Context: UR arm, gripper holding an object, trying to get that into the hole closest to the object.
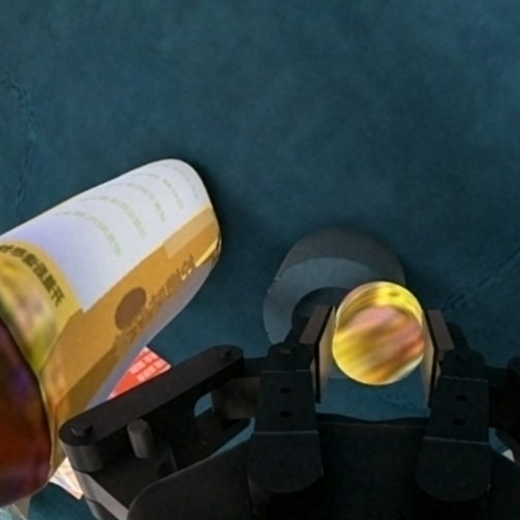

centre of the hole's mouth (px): (333, 324)
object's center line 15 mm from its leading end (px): (377, 339)
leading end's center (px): (379, 320)
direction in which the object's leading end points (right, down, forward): [0.07, -0.29, 0.96]
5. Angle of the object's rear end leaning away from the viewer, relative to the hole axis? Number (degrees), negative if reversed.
-5
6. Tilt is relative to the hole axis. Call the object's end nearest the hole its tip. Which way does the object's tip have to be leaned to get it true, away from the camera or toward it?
Toward
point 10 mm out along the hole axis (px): (331, 337)
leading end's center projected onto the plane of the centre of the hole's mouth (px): (379, 303)
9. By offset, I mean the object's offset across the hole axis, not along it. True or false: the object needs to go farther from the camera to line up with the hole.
True
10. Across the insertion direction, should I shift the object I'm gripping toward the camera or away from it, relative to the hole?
I should shift it away from the camera.
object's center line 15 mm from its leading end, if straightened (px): (378, 342)
